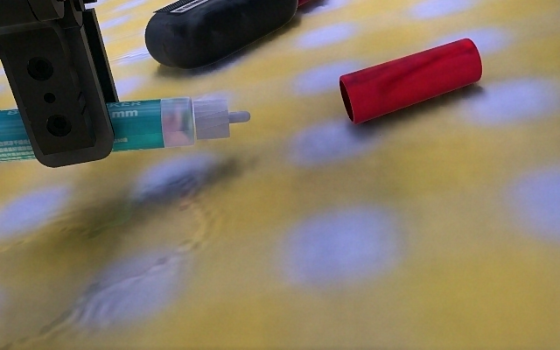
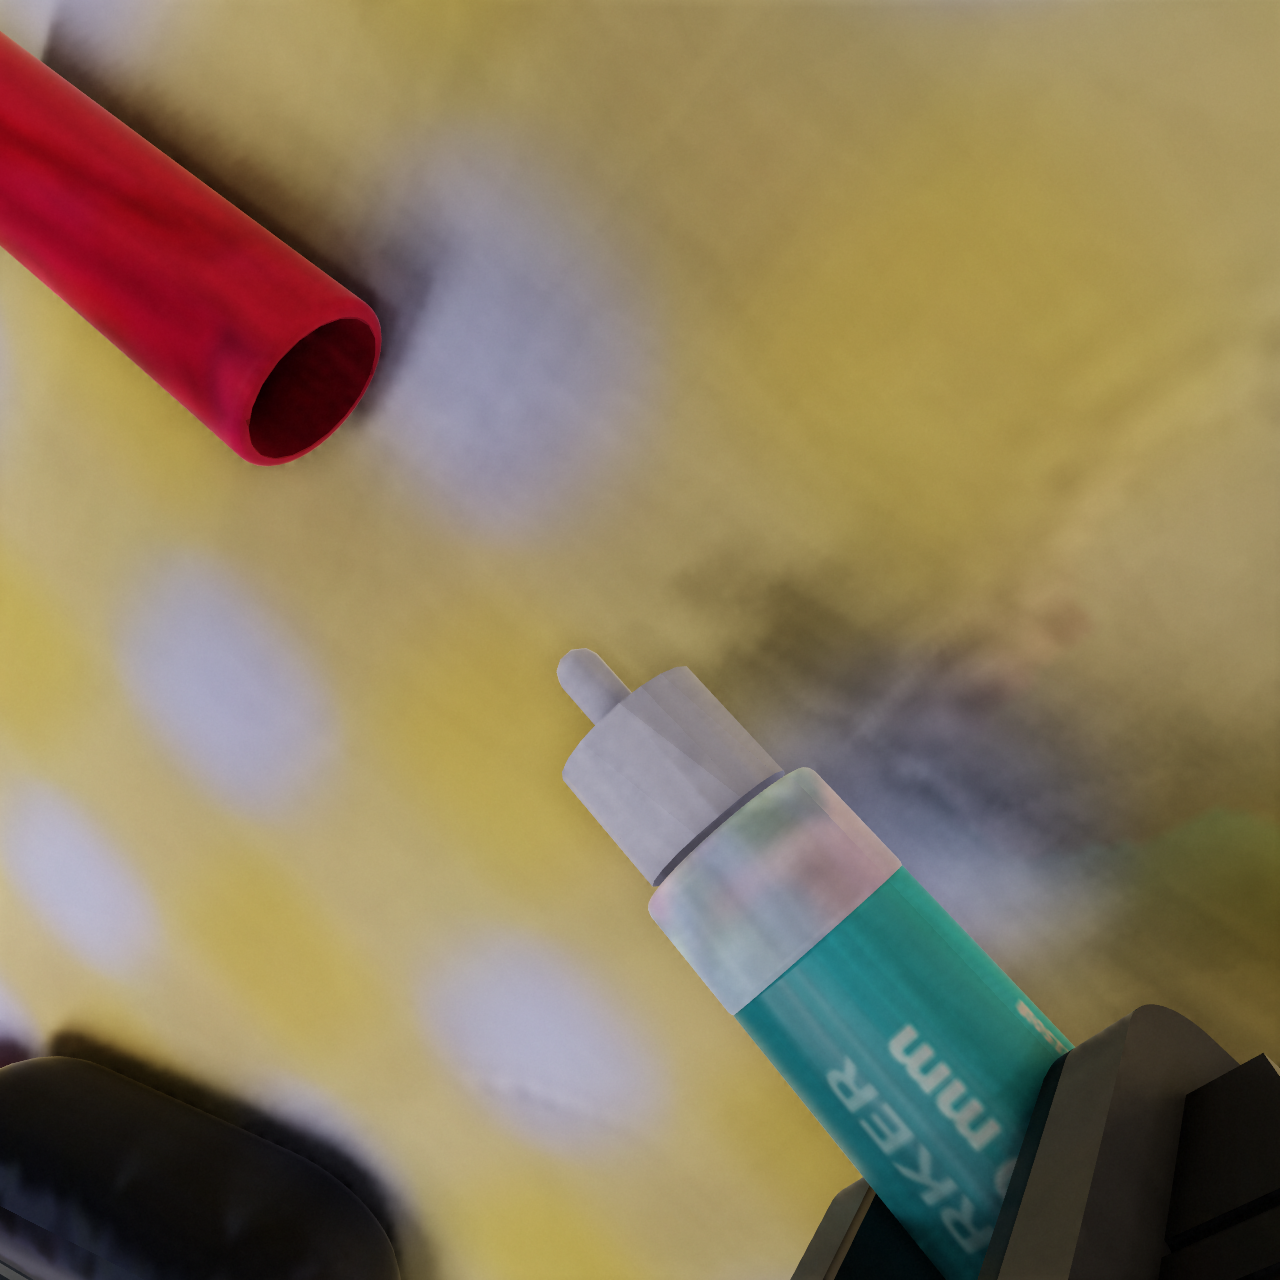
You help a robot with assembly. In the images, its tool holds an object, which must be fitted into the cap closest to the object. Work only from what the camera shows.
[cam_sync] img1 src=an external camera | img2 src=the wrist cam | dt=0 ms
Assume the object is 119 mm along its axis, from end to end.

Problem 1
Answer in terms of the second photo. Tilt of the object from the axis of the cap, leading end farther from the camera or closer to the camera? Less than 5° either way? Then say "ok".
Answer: Farther
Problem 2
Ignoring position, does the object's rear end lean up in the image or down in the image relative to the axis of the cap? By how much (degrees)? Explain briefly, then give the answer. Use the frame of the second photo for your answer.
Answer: Leading end at (566, 655)
30 mm back along its center line: (844, 970)
If it were straight, that would be at (882, 912)
The difference has a component of 64.4 px down in the image
At about 14.33 px/mm, that's 64.4 / 14.33 = 4.5 mm
Its rear end leans asin(4.5 / 30) = 9° that way, so its leading end points up in the image
Answer: Down, 9°
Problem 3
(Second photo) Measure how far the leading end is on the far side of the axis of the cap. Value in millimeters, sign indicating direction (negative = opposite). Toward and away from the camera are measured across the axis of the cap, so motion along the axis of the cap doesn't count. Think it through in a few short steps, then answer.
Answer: The second photo: leading end at (566, 655), cap at (313, 389)
The first photo: leading end at (250, 116), cap at (346, 100)
Let g be the gap along the axis, d the offset away from the second photo's camera, and s the offset downward in the second photo
s ≈ 3.8 mm
In the second photo it looks 25.6 mm out along the axis: 0.88 g + 0.47 d - 0.01 s = 25.6
In the first photo it looks -4.8 mm across the axis (down is positive): 0.51 d - 0.86 s = -4.8
Solving: g = 30.7 mm, d = -3.0 mm
Answer: -3.0
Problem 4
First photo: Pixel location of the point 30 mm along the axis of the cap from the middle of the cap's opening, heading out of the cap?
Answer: (257, 129)
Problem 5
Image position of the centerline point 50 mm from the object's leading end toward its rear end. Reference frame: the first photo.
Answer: (88, 129)
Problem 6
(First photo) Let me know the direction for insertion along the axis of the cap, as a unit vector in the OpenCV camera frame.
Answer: [0.95, -0.31, 0.02]
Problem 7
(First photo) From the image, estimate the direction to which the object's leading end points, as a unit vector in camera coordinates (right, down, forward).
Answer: [0.99, -0.09, 0.12]
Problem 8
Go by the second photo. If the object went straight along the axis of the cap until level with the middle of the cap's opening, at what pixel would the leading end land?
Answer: (268, 413)
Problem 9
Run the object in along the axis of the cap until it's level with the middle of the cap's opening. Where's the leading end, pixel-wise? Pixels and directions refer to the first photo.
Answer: (342, 86)
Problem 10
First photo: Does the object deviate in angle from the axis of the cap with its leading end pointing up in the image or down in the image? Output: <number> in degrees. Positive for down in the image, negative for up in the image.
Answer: 13
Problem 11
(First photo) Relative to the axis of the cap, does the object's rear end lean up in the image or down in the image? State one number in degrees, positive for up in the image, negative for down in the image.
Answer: 13
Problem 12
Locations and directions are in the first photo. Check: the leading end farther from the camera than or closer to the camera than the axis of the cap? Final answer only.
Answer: Closer
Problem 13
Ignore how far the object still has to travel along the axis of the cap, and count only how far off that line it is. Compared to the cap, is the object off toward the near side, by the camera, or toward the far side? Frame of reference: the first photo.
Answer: Toward the near side, 0.7 mm.
